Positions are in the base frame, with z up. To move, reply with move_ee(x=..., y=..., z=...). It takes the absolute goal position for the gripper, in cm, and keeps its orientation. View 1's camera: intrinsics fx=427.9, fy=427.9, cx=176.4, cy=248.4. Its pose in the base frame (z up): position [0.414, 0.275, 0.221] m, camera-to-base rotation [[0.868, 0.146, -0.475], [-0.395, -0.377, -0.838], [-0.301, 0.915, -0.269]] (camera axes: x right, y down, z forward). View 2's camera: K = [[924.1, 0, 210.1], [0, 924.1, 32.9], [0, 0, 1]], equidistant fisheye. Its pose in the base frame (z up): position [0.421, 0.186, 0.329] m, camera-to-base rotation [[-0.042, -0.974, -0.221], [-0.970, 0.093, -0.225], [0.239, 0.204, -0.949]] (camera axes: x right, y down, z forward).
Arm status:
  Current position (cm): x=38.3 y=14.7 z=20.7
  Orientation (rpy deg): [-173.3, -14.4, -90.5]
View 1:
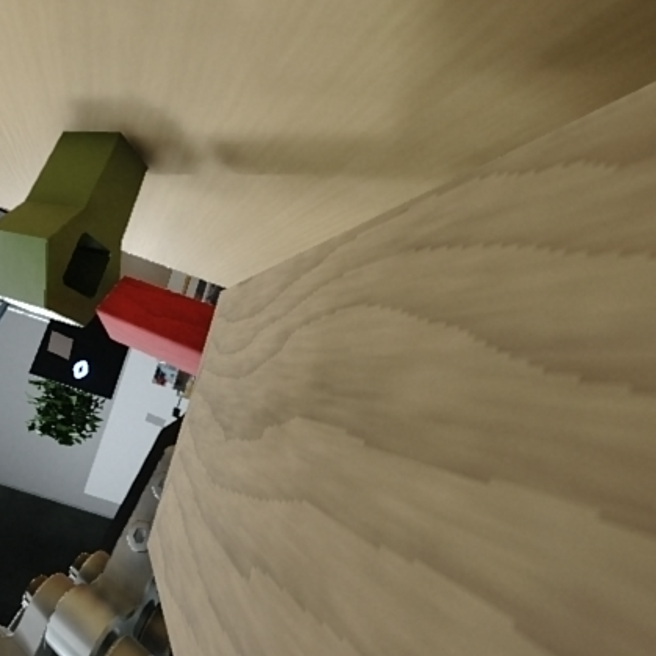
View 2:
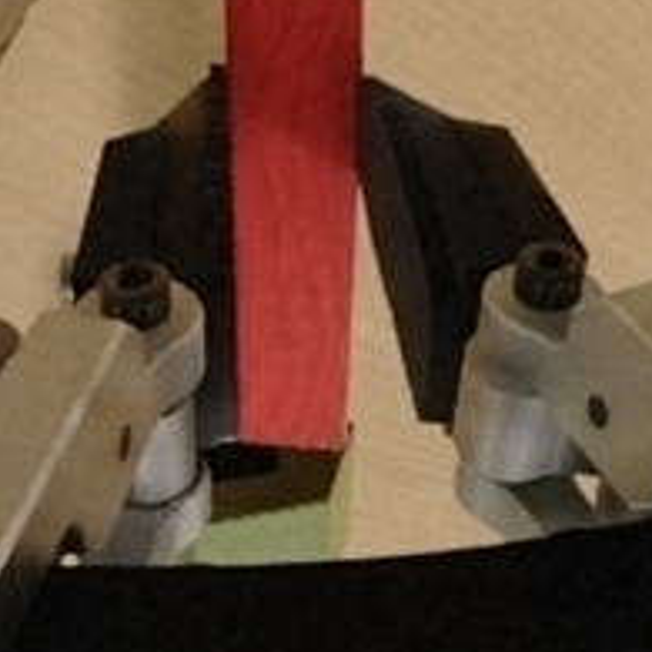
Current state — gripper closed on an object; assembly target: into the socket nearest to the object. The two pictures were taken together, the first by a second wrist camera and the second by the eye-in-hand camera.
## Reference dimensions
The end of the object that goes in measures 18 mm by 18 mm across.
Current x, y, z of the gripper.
x=38.3 y=14.7 z=20.7

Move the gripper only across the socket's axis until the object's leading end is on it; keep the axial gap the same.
move_ee(x=38.3, y=15.5, z=19.7)

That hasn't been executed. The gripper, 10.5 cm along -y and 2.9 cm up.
move_ee(x=38.3, y=4.2, z=23.6)
